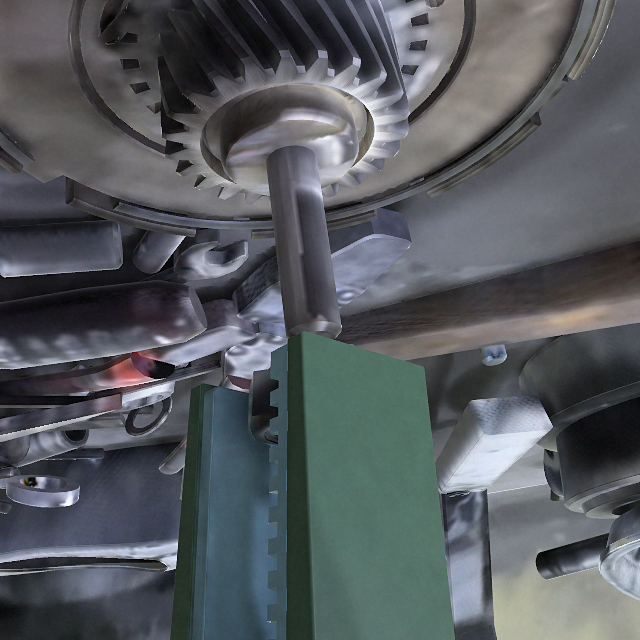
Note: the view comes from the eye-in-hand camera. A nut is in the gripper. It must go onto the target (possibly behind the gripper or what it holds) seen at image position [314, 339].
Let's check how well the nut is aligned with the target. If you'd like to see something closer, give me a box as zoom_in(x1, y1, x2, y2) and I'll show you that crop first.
zoom_in(210, 250, 410, 450)
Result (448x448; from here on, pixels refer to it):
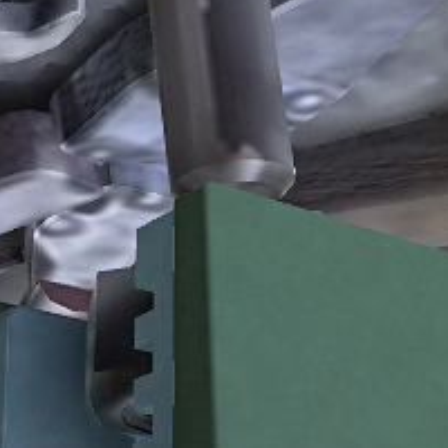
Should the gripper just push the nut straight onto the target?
Not yet. Tilt the nut's tail end 7° right, pivoting on its leading end. Shift the nut 2.6 mm right and 1.4 mm toward the camera. Then push it straight on.
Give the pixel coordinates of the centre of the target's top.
(234, 199)
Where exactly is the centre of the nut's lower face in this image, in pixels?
(210, 301)
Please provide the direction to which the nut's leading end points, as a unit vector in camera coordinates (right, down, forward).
[0.00, -0.91, 0.42]
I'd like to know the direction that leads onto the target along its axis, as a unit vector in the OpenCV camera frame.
[-0.12, -0.91, 0.39]
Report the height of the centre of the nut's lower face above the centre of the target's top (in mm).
6.9 mm
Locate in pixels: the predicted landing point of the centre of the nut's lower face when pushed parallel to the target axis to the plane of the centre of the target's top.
(199, 211)
